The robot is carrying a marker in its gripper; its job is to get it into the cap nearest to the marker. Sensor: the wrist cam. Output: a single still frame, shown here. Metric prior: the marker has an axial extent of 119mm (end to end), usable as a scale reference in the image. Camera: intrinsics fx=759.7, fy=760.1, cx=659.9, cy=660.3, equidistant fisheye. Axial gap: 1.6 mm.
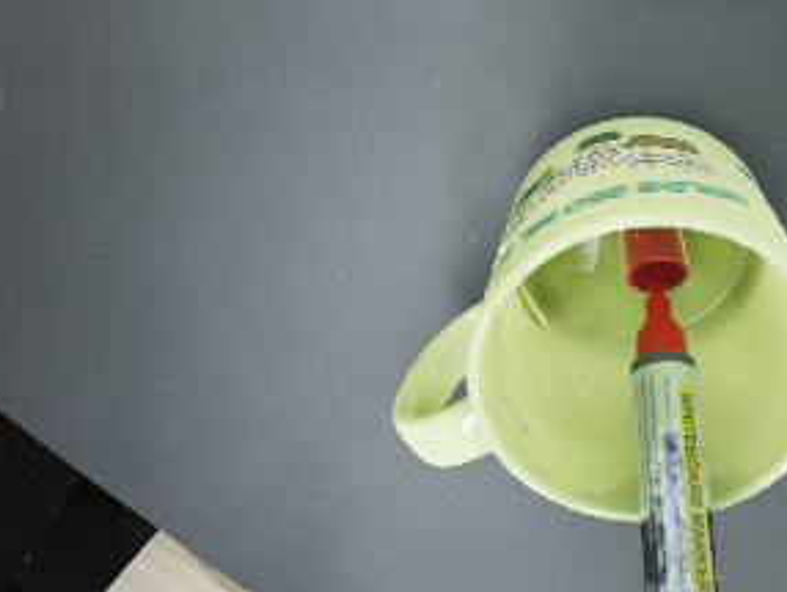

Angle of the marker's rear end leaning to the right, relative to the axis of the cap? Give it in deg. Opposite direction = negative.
-3
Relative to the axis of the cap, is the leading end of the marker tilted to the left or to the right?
right
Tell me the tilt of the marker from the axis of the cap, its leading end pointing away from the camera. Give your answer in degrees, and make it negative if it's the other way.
1
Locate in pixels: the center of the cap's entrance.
[657, 276]
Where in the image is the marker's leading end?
[656, 283]
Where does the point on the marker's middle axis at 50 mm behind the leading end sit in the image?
[669, 444]
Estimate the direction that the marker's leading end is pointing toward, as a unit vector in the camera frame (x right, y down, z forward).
[-0.07, -0.99, 0.10]
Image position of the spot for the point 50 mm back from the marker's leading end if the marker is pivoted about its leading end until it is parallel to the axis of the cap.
[681, 443]
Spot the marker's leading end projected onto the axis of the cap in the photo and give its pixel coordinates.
[658, 280]
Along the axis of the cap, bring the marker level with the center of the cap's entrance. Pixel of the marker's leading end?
[655, 279]
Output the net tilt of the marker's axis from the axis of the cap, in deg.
3 degrees
